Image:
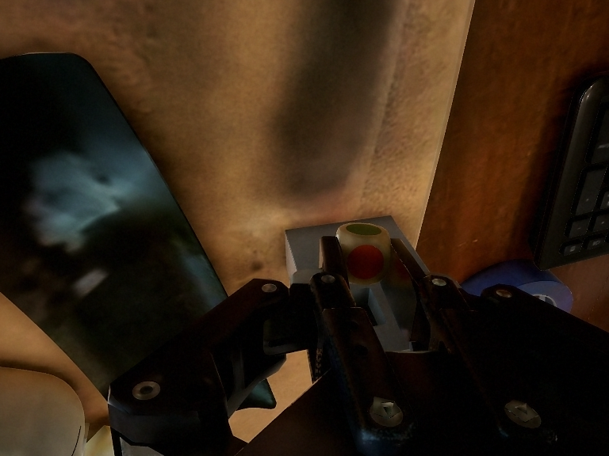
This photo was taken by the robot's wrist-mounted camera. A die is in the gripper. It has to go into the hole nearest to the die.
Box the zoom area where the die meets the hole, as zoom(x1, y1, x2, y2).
zoom(250, 160, 460, 370)
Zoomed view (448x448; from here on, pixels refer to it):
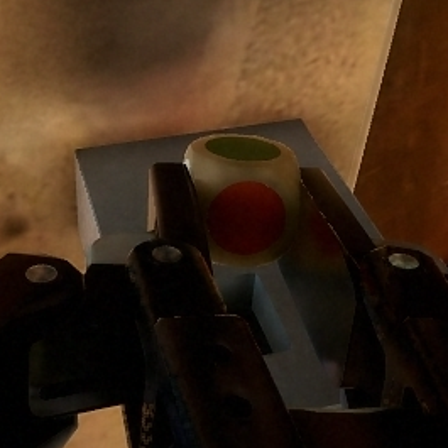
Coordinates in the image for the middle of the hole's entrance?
(225, 317)
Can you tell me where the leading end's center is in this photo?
(232, 246)
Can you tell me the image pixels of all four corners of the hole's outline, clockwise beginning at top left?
(160, 288), (256, 271), (294, 349), (189, 369)
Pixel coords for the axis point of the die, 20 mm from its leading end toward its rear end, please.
(241, 153)
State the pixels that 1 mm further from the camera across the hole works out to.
3.3
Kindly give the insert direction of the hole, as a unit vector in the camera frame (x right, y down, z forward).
[0.01, 0.80, 0.60]
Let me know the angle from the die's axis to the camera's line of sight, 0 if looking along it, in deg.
66°
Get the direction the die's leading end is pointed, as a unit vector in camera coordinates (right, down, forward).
[-0.05, 0.95, 0.31]
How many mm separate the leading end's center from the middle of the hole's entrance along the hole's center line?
27 mm
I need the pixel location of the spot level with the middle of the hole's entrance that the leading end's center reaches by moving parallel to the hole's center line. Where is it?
(223, 334)
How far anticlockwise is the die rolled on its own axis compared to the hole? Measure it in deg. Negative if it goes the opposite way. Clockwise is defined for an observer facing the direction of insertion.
-11
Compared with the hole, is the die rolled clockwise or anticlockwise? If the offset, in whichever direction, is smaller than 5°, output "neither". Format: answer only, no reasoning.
clockwise
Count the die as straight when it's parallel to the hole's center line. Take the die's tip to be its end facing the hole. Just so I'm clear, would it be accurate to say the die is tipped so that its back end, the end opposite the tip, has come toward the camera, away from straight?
No
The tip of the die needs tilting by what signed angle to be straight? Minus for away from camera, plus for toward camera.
-19°
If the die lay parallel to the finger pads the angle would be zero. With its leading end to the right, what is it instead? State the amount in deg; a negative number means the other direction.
0
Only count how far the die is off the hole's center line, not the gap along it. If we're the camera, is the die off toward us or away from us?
toward us
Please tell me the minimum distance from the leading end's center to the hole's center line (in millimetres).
5 mm
